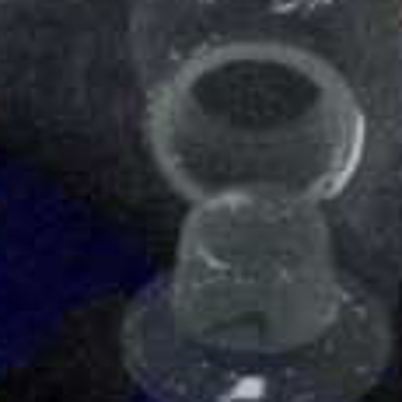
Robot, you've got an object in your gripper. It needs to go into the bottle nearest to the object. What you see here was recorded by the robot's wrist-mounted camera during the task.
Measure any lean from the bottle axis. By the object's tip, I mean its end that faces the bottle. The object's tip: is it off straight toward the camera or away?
Toward, by 9°.
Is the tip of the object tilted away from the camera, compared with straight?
No
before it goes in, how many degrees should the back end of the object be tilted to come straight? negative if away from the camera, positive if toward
+9°
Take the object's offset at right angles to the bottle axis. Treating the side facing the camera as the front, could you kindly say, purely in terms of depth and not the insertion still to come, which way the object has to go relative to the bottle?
Toward the front
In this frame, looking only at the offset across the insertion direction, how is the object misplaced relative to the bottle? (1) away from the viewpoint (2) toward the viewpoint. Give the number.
1
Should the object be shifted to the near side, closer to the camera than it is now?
Yes
